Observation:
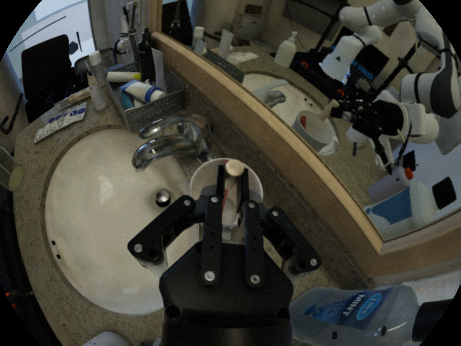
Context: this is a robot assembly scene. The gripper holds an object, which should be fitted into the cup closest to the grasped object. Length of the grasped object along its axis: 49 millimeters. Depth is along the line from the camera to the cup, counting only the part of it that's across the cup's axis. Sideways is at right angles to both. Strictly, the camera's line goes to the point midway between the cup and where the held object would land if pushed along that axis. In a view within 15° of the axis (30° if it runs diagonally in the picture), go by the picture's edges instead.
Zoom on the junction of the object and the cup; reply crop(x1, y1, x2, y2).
crop(170, 130, 310, 270)
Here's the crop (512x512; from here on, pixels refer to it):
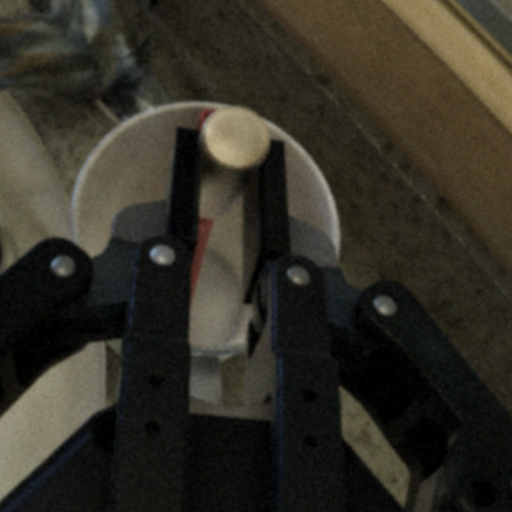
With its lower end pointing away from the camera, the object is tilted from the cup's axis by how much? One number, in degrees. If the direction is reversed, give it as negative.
9.6
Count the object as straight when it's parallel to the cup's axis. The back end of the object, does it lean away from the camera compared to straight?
No
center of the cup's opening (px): (210, 217)
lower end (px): (209, 193)
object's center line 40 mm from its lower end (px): (230, 148)
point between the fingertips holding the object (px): (224, 161)
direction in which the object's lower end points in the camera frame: [-0.15, 0.33, 0.93]
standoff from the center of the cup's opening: 17 mm
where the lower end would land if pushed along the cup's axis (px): (199, 215)
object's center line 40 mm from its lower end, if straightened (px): (238, 126)
